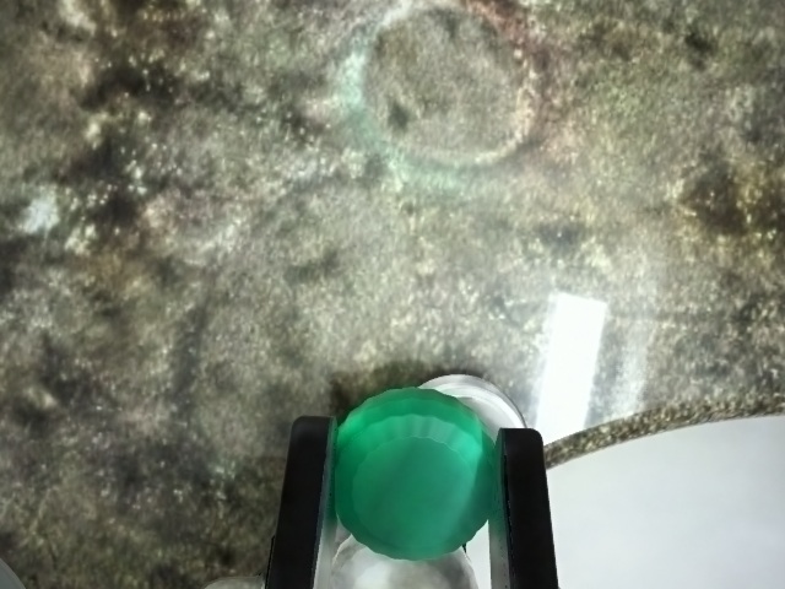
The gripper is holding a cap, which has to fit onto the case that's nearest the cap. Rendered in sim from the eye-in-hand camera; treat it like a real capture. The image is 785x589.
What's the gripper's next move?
Tilt the cap's tail end 14 deg up in the image, pivoting on its leading end. Move the cap 10 mm right. Then slide it straight on.
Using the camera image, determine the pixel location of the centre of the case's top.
(462, 454)
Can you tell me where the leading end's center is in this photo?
(412, 465)
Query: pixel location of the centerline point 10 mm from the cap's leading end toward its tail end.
(413, 492)
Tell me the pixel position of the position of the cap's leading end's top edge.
(413, 385)
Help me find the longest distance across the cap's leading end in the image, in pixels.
169 px
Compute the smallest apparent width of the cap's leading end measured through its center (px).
153 px
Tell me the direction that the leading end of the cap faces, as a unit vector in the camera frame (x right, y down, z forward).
[0.01, -0.24, 0.97]
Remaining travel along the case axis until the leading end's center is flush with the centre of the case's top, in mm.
Hard to tell when looking along the axis: probably 0 to 11 mm. A look from the side would help.
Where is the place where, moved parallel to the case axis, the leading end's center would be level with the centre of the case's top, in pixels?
(411, 455)
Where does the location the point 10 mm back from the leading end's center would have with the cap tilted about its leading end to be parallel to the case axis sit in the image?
(413, 479)
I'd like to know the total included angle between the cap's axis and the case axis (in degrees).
14 deg
